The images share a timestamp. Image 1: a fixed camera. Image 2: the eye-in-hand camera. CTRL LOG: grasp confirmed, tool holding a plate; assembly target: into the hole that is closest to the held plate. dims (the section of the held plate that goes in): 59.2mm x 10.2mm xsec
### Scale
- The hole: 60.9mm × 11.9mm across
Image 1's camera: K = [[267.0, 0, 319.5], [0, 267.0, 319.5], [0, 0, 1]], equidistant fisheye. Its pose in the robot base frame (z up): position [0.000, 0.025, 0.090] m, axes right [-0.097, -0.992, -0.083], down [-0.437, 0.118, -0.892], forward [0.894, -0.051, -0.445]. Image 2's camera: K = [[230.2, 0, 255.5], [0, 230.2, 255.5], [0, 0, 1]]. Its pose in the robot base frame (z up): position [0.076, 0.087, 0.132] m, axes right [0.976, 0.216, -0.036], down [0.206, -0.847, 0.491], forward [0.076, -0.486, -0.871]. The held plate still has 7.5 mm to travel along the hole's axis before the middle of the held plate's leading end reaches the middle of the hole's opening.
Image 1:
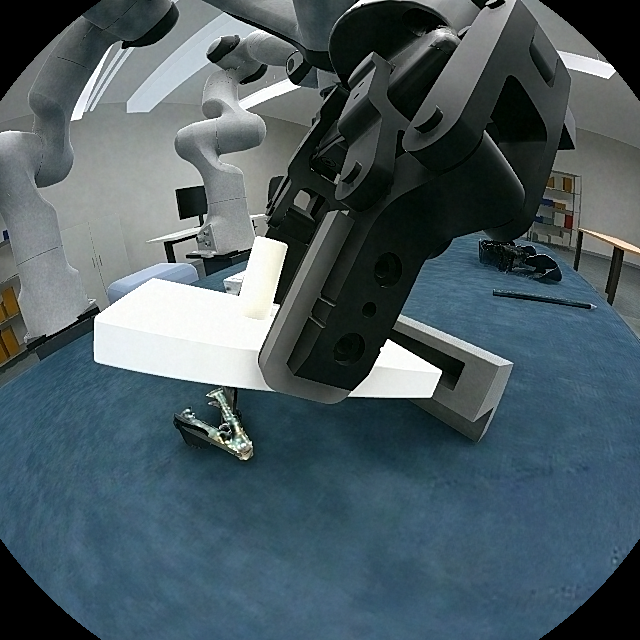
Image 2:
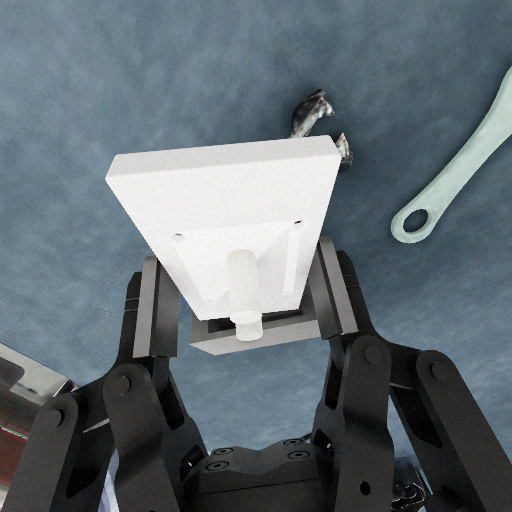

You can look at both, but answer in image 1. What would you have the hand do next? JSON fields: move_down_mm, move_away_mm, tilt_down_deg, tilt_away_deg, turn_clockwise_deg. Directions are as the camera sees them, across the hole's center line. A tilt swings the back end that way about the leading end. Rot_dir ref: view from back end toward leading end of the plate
{"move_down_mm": -2.7, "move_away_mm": -0.7, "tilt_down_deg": 5, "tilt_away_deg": -14, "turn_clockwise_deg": 0}
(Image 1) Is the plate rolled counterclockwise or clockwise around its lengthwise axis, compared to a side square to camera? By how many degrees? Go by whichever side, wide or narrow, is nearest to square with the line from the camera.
clockwise, 17°
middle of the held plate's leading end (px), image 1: (389, 353)
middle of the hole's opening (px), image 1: (400, 347)
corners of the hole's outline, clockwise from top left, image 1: (358, 313), (465, 363), (453, 391), (351, 335)
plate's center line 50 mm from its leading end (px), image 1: (275, 334)
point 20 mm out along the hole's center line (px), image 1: (373, 345)
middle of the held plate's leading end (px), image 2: (248, 306)
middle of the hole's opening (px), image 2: (253, 315)
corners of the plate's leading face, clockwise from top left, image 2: (200, 304), (295, 293), (298, 309), (199, 320)
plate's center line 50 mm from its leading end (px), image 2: (241, 260)
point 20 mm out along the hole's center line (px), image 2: (242, 303)
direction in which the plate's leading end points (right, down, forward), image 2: [0.04, 0.58, 0.81]
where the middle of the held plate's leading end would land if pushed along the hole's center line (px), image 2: (252, 311)
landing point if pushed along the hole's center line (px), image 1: (399, 353)
